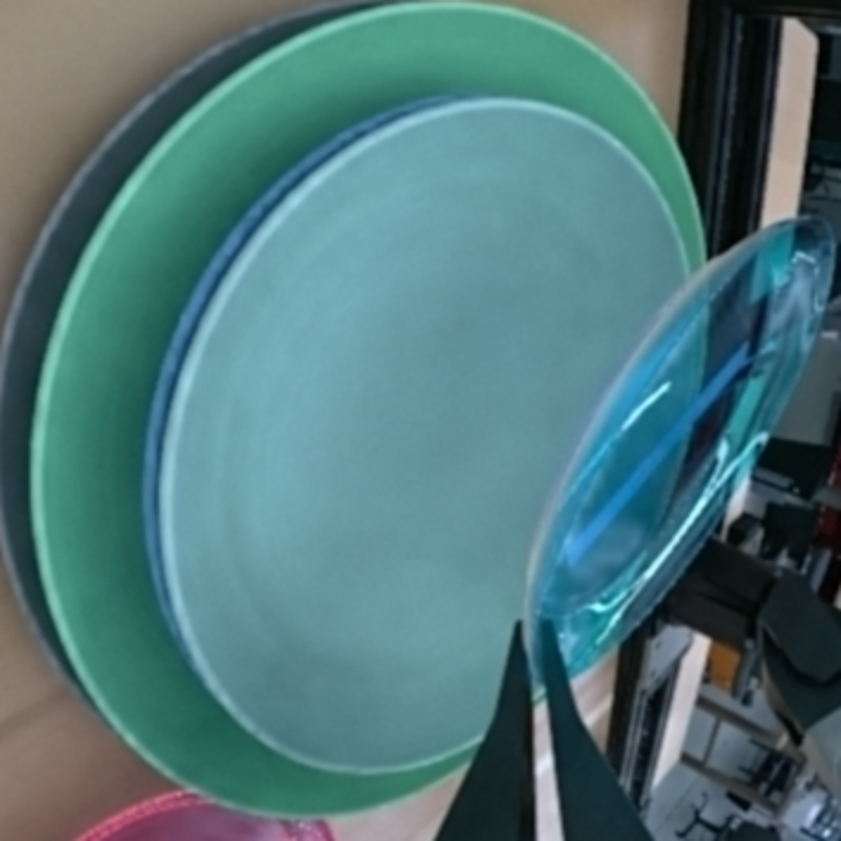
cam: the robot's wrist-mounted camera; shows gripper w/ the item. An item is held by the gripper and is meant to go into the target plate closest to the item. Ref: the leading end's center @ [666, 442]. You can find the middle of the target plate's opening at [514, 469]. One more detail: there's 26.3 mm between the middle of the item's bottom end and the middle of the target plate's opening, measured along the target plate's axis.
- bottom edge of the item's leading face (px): [559, 617]
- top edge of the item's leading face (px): [771, 267]
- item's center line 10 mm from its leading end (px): [693, 458]
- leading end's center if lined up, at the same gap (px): [589, 501]
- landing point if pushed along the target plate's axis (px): [596, 417]

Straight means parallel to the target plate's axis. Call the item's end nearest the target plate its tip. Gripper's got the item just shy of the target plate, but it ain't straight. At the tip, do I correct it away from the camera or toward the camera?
Away

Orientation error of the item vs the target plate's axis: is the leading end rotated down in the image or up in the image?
up

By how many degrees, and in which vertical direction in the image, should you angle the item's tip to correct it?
10° down

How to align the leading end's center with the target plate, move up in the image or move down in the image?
down

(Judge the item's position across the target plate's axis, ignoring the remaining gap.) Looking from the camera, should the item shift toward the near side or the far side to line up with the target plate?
Near side

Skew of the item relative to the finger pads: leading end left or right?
left
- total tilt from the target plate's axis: 14 degrees
